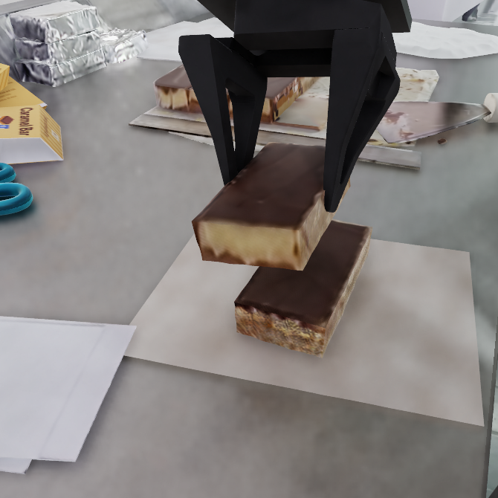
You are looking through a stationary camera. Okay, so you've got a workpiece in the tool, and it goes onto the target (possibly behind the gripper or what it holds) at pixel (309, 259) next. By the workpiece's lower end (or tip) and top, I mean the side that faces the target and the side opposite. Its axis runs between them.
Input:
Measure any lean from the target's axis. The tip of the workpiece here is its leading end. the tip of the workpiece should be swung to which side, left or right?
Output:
left

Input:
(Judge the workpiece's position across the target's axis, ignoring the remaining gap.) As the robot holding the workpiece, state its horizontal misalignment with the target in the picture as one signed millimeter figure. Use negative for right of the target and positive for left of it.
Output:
+17 mm

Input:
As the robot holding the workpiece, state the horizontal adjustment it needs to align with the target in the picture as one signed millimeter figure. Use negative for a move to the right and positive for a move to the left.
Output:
-17 mm

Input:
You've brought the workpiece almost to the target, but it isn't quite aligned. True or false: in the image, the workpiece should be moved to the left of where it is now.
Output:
False
